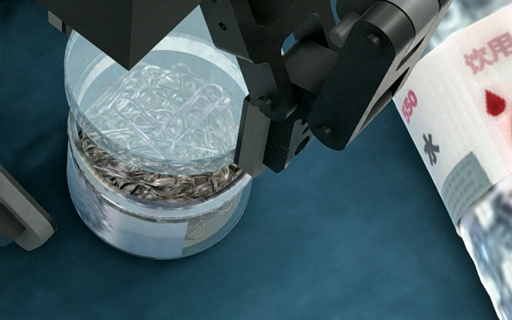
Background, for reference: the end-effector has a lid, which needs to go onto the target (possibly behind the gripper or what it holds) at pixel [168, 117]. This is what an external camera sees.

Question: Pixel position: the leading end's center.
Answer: [174, 81]
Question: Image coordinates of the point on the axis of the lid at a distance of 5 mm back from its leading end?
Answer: [175, 71]
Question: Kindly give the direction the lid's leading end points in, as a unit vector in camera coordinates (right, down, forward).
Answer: [-0.12, 0.52, 0.85]
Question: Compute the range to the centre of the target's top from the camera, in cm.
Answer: 54.5 cm
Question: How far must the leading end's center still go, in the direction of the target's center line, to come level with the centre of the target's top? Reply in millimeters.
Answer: 23.2 mm
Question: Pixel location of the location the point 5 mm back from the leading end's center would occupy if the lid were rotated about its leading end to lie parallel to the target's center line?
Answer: [175, 72]
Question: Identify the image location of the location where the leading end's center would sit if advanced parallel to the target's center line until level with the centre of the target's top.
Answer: [168, 117]
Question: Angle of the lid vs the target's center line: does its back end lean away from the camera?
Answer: Yes
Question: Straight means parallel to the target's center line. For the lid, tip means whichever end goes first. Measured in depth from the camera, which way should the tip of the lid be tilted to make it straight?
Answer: Away from the camera
